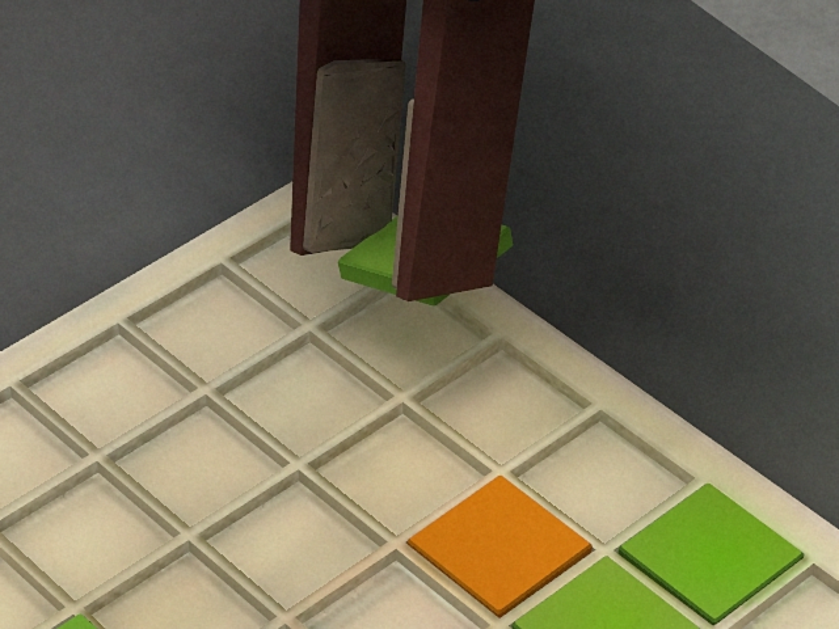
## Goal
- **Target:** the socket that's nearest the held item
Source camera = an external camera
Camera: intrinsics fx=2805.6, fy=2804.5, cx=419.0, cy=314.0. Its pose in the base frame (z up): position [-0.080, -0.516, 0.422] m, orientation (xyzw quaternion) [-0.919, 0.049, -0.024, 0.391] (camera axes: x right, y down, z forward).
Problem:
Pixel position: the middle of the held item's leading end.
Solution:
[427, 261]
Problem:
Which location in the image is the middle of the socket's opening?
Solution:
[406, 328]
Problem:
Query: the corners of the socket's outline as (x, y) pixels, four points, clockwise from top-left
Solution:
[317, 325], [410, 268], [495, 332], [401, 392]
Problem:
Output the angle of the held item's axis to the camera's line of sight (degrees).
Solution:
60°
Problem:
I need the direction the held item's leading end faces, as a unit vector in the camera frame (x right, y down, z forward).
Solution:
[0.17, 0.84, 0.52]
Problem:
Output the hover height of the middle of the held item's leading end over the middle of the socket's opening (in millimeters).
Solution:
19 mm
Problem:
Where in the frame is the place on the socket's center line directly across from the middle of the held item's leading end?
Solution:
[406, 262]
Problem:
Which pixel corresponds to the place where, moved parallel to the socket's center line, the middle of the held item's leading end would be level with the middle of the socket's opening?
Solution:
[426, 327]
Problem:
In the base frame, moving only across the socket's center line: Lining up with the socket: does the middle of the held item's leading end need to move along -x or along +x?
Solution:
-x
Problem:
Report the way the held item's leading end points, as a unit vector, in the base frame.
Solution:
[0.15, -0.23, -0.96]
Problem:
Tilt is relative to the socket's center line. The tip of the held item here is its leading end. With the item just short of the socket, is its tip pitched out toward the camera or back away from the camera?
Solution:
Out toward the camera
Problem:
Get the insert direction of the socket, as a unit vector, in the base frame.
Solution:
[0.00, 0.00, -1.00]
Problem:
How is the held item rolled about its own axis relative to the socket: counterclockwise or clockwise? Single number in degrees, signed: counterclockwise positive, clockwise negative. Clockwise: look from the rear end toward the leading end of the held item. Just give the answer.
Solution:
9
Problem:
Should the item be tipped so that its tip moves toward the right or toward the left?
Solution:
Its tip should move toward the left.
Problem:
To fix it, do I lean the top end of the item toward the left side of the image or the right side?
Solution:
Right side
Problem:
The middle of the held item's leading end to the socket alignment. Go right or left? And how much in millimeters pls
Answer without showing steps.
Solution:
left, 4 mm
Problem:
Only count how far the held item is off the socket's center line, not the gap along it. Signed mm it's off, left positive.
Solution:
-4 mm
